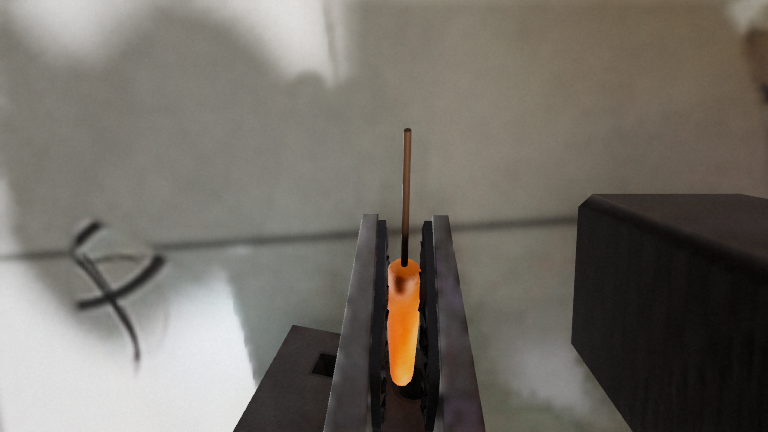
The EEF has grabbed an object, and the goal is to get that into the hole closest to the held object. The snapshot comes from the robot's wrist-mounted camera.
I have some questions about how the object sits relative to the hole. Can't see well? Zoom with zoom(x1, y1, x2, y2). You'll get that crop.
zoom(350, 302, 480, 432)
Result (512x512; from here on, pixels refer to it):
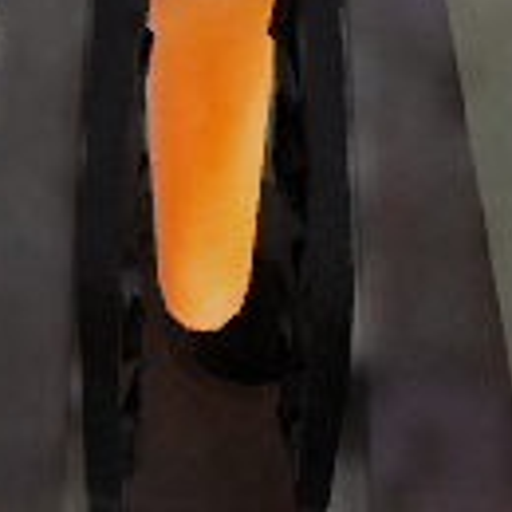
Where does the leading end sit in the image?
(203, 304)
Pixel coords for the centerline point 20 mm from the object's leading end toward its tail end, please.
(207, 129)
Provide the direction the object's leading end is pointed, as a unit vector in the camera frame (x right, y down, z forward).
[0.00, 0.82, 0.57]
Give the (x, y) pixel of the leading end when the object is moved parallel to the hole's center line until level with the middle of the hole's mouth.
(204, 324)
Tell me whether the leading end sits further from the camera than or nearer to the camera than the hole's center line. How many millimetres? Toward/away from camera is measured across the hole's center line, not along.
0.0 mm
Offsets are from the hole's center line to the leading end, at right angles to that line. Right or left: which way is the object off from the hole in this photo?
It's off to the left.
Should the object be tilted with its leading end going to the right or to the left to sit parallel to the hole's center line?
Right
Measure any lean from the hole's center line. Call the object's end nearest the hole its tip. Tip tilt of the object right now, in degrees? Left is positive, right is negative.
+4°
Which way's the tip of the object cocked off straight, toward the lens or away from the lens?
Toward
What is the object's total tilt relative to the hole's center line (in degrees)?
5
